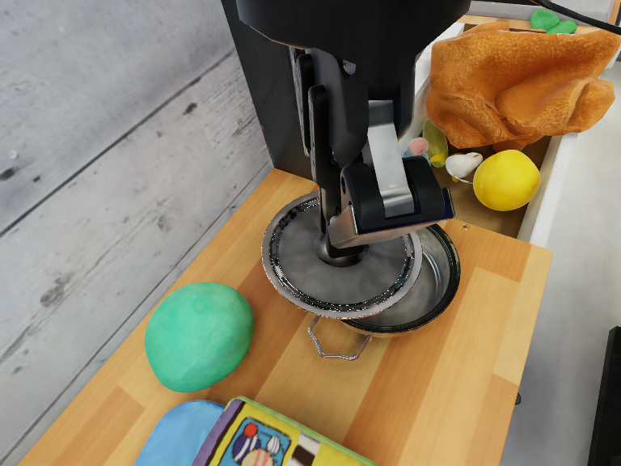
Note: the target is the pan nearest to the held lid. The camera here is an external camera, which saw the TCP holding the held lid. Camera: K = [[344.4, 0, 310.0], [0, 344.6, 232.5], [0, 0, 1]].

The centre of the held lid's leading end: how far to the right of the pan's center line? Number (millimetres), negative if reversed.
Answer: -26.1
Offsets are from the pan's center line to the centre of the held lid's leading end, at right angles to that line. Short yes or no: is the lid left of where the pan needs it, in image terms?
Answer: Yes
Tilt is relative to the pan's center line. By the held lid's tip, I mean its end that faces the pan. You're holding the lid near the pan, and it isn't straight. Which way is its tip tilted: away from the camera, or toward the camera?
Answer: toward
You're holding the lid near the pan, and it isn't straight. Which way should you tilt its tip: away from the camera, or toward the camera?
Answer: away
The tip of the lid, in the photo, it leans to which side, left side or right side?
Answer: left
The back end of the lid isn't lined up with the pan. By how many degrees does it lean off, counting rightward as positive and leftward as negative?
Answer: +6°
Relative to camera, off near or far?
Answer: Near
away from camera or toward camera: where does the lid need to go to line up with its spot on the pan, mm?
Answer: away from camera, 1.4 mm
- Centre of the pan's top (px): (381, 260)
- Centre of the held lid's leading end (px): (340, 247)
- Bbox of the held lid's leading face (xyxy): [272, 198, 410, 310]
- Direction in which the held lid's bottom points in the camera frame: [0.03, 0.62, 0.78]
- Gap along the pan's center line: 19.5 mm
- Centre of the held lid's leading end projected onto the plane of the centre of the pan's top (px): (342, 263)
